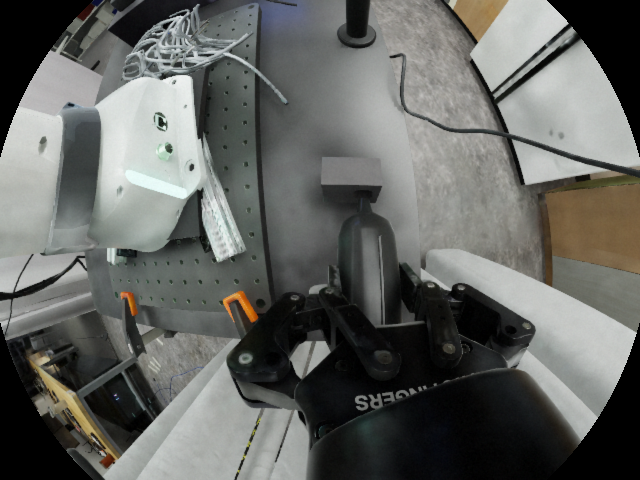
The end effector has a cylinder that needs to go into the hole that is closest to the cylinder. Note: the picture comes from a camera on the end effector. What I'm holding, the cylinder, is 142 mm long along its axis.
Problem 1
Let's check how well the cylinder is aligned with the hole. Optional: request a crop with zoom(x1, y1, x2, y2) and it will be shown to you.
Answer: zoom(310, 150, 420, 260)
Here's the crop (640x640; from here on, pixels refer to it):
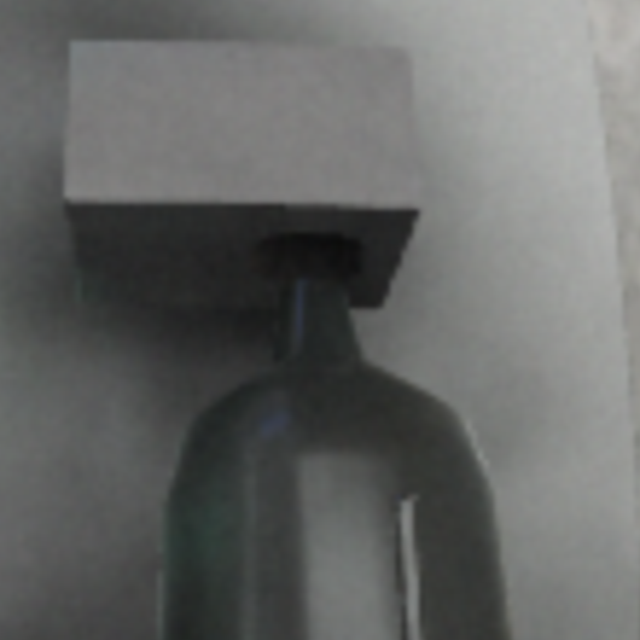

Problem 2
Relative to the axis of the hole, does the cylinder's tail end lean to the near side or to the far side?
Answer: Near side

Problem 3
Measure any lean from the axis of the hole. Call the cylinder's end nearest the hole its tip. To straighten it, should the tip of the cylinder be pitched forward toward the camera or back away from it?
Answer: The tip should be pitched forward toward the camera.

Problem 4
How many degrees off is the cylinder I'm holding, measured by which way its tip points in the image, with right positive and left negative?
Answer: -2°

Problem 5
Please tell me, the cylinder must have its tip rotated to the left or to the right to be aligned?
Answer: To the right.
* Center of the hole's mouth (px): [308, 258]
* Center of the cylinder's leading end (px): [312, 293]
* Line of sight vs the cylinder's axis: 58°
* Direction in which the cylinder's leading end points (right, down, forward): [0.03, -0.93, 0.37]
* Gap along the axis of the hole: 5.8 mm
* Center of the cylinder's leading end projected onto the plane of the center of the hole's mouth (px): [310, 258]
